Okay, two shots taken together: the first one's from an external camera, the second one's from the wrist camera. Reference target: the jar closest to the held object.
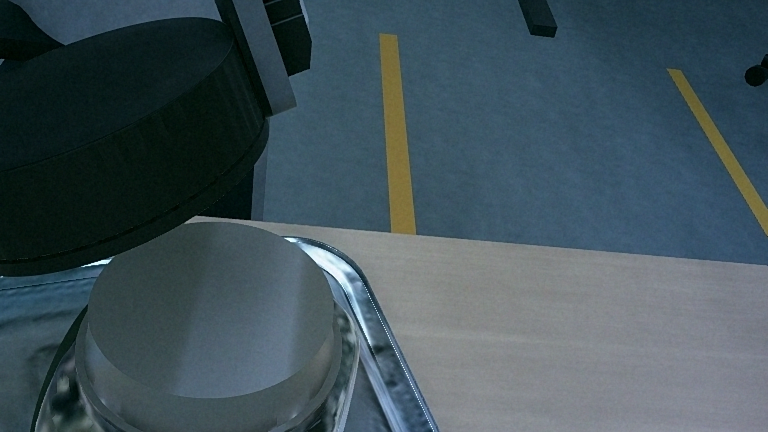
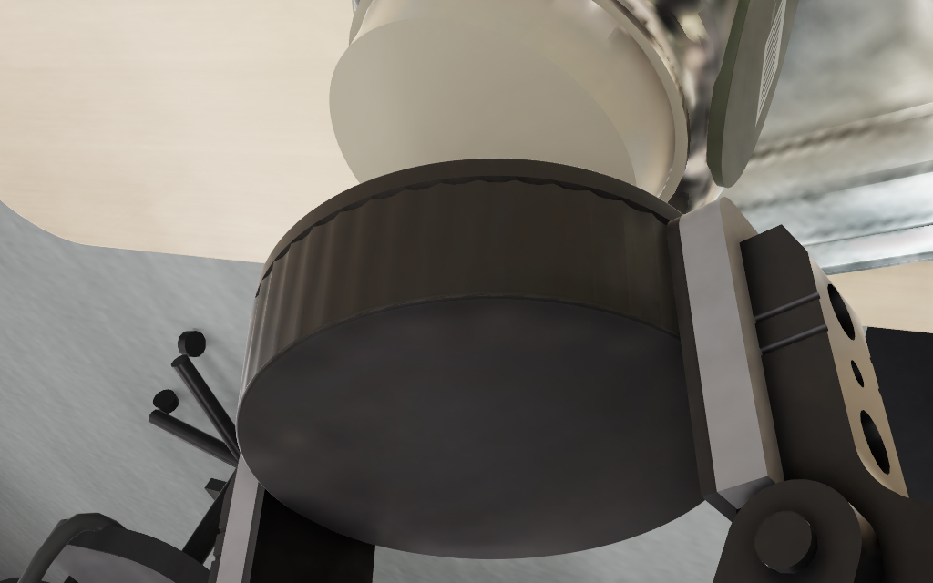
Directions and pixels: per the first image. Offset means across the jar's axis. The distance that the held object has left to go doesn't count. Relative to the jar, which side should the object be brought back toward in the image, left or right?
Right
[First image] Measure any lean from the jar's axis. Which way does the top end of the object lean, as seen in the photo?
Left
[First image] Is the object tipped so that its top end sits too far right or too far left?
left
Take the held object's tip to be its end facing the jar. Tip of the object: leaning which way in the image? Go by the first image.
Right
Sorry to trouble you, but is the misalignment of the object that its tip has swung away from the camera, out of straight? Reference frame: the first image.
No
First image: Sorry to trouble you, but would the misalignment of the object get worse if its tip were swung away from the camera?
No
